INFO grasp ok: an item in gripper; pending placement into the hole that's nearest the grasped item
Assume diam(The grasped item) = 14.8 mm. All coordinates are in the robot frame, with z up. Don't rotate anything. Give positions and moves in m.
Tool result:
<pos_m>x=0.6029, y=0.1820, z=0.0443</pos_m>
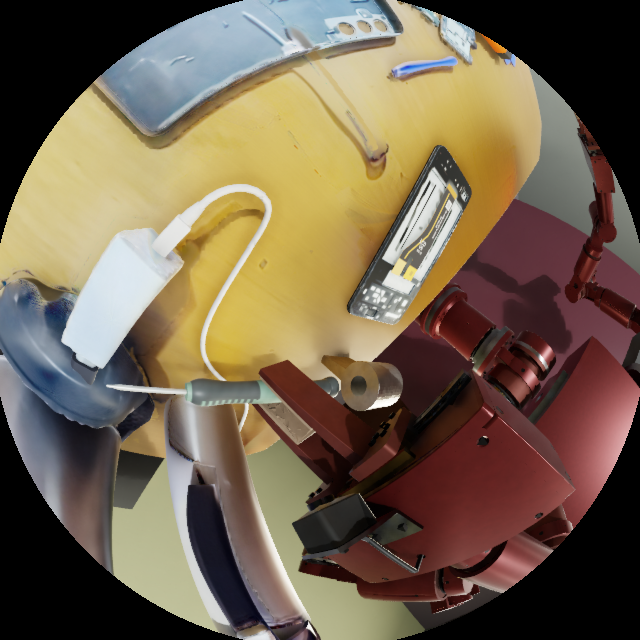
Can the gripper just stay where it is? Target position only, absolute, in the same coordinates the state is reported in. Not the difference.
x=0.6029, y=0.1820, z=0.0443
